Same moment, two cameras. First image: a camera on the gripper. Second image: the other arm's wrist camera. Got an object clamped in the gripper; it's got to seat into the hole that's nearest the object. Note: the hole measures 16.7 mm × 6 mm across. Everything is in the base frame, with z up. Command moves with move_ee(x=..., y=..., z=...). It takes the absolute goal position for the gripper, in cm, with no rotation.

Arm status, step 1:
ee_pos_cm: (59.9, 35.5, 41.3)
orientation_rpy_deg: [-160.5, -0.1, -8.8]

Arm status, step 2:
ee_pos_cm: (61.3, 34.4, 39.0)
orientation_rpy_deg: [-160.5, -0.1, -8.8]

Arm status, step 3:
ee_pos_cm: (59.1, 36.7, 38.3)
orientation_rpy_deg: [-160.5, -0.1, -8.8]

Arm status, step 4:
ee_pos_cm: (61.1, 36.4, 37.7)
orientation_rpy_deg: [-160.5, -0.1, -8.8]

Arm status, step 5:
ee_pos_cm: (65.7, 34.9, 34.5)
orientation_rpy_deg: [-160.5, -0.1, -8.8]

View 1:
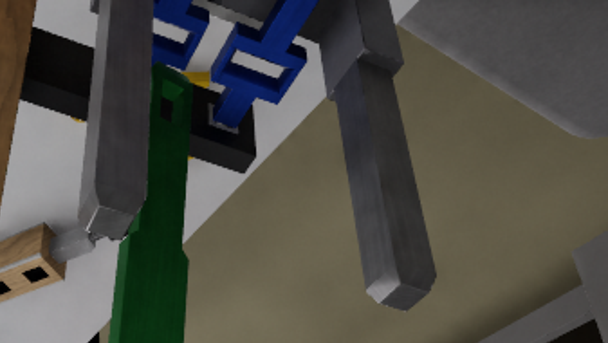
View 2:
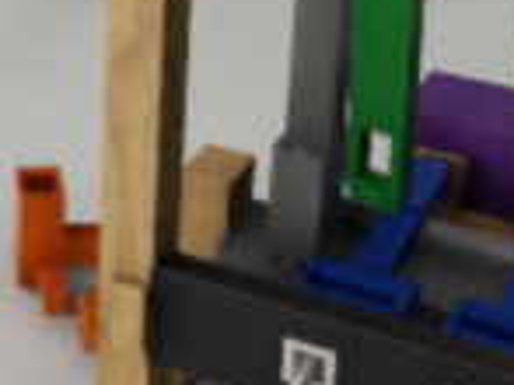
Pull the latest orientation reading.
[-160.5, -0.1, -8.8]
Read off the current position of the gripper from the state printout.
(65.7, 34.9, 34.5)
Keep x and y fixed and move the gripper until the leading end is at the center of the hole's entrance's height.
move_ee(x=65.7, y=34.9, z=32.7)
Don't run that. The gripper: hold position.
move_ee(x=65.7, y=34.9, z=34.5)
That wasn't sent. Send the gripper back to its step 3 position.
move_ee(x=59.1, y=36.7, z=38.3)
